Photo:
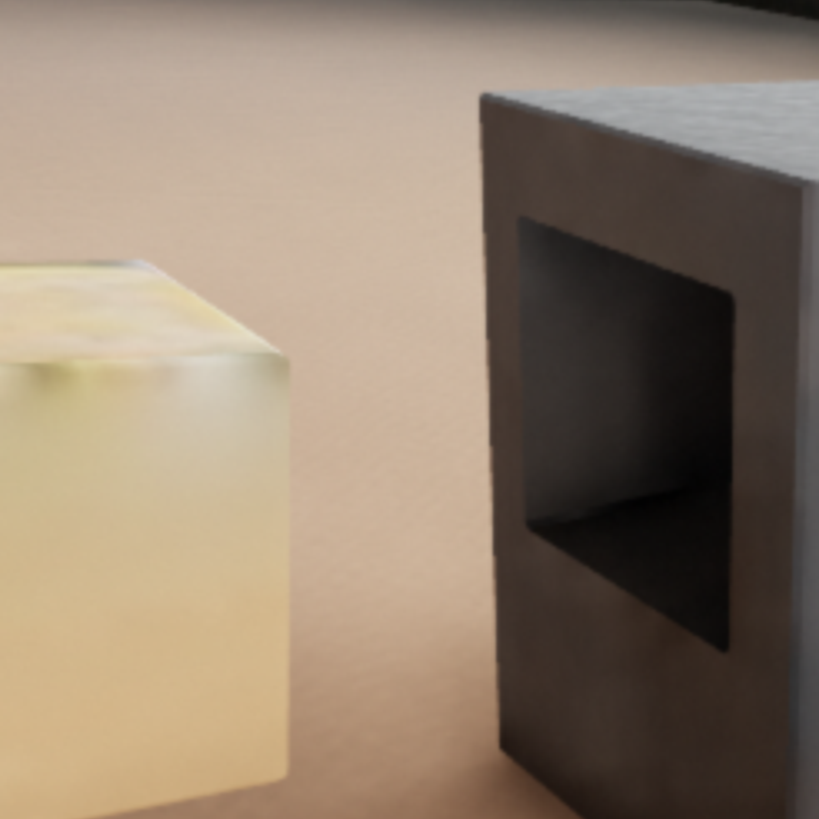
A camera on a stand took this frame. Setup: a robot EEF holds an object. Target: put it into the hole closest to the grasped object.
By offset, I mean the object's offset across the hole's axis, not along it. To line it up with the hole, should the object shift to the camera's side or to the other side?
the other side
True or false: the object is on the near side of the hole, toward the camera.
True
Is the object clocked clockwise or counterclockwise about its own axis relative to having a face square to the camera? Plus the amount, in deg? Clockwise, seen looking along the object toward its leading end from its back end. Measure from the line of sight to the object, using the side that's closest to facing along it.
18° clockwise
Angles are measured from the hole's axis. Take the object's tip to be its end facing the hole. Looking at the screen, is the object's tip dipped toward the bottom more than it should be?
Yes
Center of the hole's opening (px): (617, 424)
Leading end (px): (218, 501)
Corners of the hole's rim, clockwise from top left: (517, 214), (734, 294), (729, 656), (524, 527)
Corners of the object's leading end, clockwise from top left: (148, 259), (303, 353), (299, 781), (153, 616)
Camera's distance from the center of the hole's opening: 14.4 cm
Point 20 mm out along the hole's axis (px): (383, 465)
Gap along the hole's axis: 32 mm
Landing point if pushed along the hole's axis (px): (625, 428)
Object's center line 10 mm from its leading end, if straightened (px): (62, 529)
